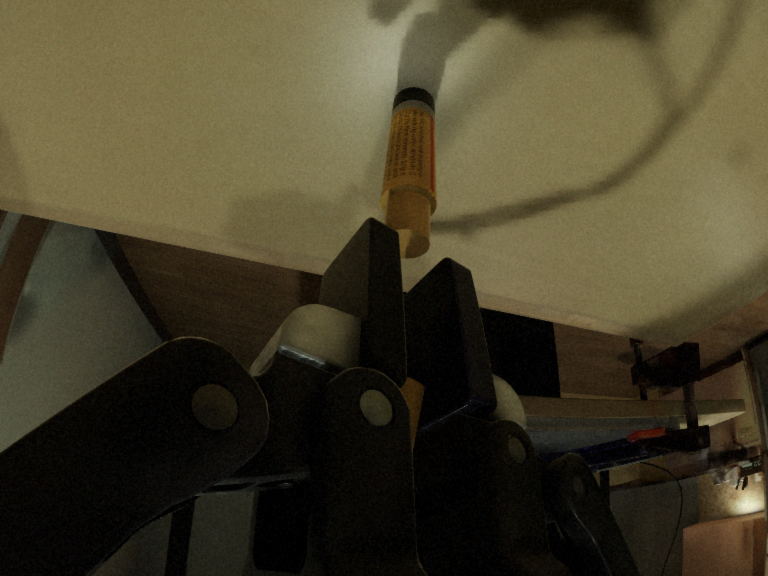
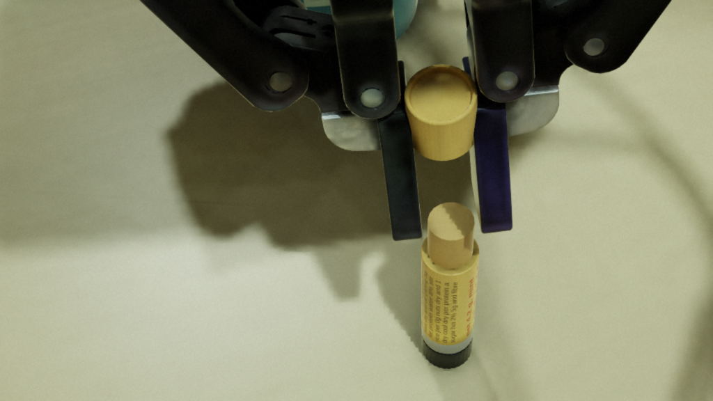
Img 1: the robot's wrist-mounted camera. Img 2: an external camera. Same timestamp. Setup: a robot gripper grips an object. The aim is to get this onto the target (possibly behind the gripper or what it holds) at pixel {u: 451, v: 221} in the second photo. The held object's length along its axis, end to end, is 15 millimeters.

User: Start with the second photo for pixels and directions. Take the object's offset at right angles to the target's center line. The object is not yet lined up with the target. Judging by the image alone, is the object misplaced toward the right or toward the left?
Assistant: Toward the left
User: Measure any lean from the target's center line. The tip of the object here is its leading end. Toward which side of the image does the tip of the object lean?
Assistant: Right
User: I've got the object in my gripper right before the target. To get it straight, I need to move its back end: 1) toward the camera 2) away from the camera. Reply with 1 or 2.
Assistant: 2
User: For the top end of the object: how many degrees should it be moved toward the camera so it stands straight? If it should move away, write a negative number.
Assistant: -8°
